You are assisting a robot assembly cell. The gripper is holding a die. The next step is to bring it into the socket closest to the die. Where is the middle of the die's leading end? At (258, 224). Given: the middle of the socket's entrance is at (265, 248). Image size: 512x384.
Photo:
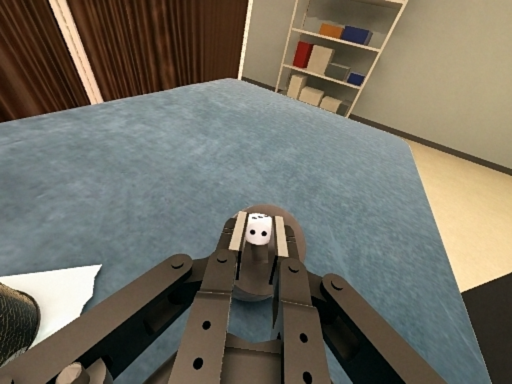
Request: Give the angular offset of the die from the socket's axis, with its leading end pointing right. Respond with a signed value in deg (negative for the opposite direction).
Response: +14

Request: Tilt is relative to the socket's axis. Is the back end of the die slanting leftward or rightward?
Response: It slants leftward.

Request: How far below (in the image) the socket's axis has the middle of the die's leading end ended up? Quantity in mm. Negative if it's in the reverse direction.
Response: -19.4

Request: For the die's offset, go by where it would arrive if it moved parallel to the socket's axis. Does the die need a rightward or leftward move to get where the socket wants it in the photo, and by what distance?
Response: Rightward, 8.2 mm

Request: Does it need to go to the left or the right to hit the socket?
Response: right

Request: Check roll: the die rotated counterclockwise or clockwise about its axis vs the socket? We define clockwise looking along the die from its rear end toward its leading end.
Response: clockwise

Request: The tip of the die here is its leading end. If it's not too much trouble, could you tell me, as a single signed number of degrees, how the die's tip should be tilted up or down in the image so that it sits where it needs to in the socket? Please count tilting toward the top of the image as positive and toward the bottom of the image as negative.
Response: -17°

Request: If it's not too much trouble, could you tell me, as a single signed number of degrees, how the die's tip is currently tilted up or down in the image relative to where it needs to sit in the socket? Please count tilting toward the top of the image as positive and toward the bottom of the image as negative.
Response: +17°

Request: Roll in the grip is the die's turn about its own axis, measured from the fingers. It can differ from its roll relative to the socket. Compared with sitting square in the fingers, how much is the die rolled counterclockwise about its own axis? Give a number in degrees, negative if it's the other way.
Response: 0
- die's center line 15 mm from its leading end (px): (258, 232)
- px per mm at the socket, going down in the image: 1.3
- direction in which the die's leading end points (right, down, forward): [0.04, -0.16, 0.99]

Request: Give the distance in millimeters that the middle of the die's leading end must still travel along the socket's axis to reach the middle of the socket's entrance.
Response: Unclear at this size: about 7 to 23 mm. A closer look would settle it.
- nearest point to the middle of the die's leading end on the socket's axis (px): (269, 251)
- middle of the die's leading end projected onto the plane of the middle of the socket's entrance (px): (255, 223)
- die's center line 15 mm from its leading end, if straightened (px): (264, 225)
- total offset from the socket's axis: 21.0 mm
